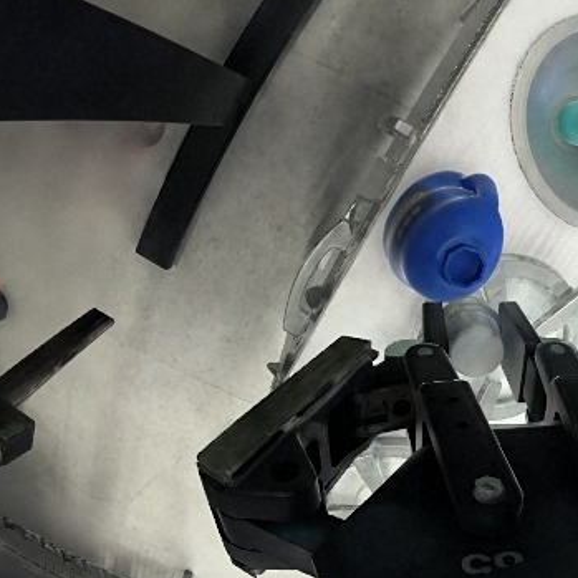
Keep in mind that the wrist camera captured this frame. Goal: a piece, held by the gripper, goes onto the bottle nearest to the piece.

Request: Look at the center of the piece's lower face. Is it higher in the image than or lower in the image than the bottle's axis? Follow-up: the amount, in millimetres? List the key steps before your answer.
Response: Leading end at (467, 325), bottle at (465, 267)
Gap along the axis ≈ 31.3 mm
Pushed straight on, it lands at (450, 298)
Its miss has a component of 30.0 px toward the bottom of the picture
Scale that way ≈ 2.16 px/mm
Offset = 30.0 / 2.16 = 13.9 mm
Answer: 13.9 mm lower
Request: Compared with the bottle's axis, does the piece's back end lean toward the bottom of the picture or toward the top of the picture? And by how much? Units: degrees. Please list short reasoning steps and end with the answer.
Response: Leading end at (467, 325)
20 mm back along its center line: (476, 349)
If it were straight, that would be at (481, 348)
The difference has a component of 1.3 px toward the bottom of the picture
At about 2.62 px/mm, that's 1.3 / 2.62 = 0.5 mm
Its back end leans asin(0.5 / 20) = 1° that way, so its leading end points toward the top of the picture
Answer: 1° down
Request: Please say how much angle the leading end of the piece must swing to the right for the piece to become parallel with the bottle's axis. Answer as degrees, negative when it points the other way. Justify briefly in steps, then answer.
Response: Leading end at (467, 325)
20 mm back along its center line: (476, 349)
If it were straight, that would be at (481, 348)
The difference has a component of 4.9 px to the left
At about 2.8 px/mm, that's 4.9 / 2.8 = 1.8 mm
Its back end leans asin(1.8 / 20) = 5° that way, so its leading end points to the right
Answer: -5
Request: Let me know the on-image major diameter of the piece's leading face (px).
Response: 64
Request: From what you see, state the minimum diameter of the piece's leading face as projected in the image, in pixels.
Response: 57
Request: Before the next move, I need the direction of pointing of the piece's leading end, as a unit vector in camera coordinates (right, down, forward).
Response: [-0.01, -0.32, 0.95]
